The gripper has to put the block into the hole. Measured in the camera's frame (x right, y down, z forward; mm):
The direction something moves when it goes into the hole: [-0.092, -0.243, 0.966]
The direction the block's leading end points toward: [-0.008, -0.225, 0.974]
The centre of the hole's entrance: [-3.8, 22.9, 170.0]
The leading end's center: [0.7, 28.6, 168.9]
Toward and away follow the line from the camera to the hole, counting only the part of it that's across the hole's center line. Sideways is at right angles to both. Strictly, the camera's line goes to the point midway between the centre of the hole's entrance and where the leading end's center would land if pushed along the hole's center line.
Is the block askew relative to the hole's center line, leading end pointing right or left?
Right

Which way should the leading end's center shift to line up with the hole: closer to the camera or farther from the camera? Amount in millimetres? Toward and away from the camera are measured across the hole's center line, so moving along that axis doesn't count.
Closer, 6.0 mm

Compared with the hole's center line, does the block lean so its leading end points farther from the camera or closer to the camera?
Farther

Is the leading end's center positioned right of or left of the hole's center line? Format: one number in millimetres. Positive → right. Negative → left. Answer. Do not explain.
+3.1
